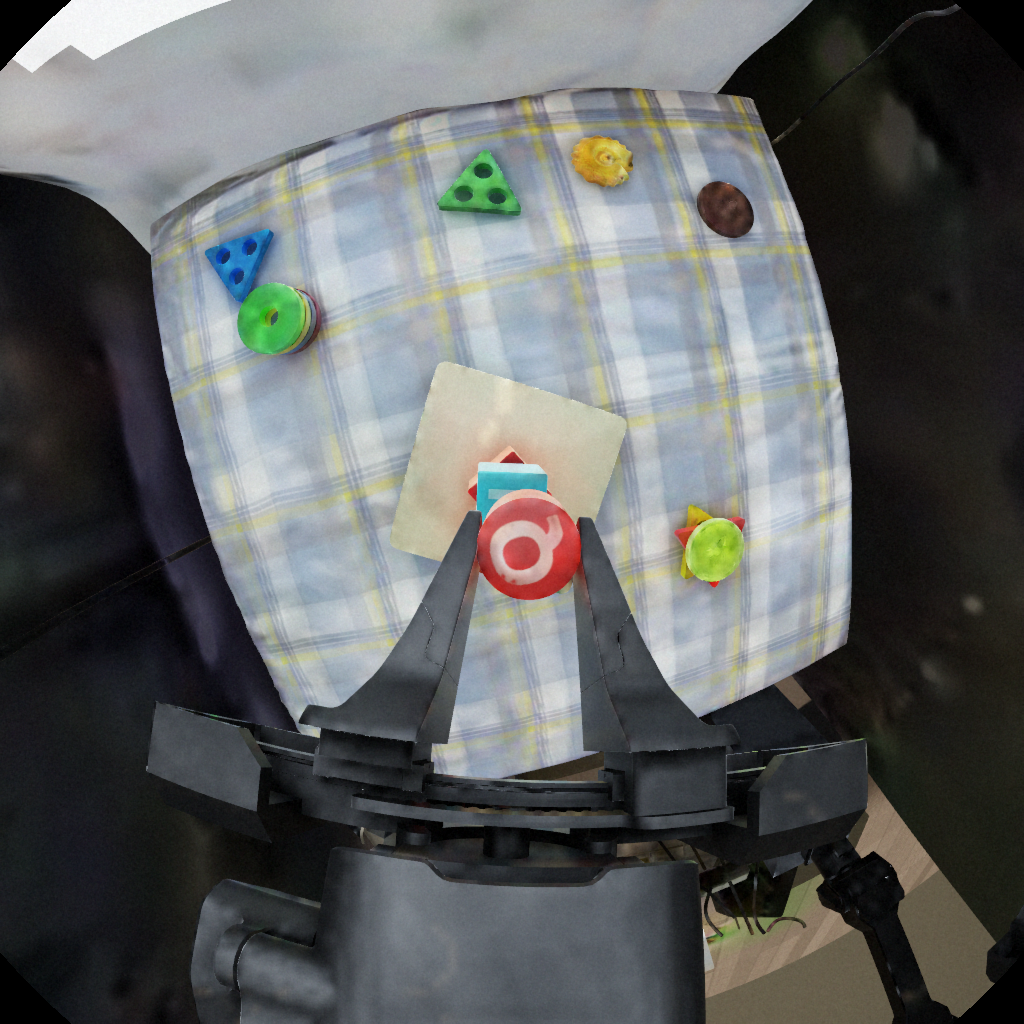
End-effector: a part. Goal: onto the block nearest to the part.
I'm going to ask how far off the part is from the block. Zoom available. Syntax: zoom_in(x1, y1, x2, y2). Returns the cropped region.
zoom_in(440, 400, 600, 560)
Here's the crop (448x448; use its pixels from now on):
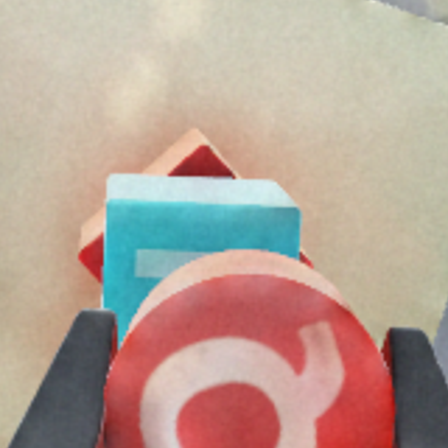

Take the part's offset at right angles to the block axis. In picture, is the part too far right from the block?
Yes

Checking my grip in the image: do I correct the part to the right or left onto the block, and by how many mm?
Left, 4 mm

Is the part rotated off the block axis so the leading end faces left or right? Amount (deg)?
right, 4.5 deg

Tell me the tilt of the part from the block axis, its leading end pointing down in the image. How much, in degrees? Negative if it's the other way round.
5.4

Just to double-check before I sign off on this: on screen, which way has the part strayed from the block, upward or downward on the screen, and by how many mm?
Downward, 2 mm
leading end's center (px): (244, 371)
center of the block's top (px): (199, 300)
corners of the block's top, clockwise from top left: (104, 198), (304, 206), (290, 398), (97, 392)
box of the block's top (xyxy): [97, 198, 304, 398]
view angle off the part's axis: 10.6 deg
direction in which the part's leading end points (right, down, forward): [0.02, -0.14, 0.99]
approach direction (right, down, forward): [-0.06, -0.23, 0.97]
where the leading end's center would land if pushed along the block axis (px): (224, 310)
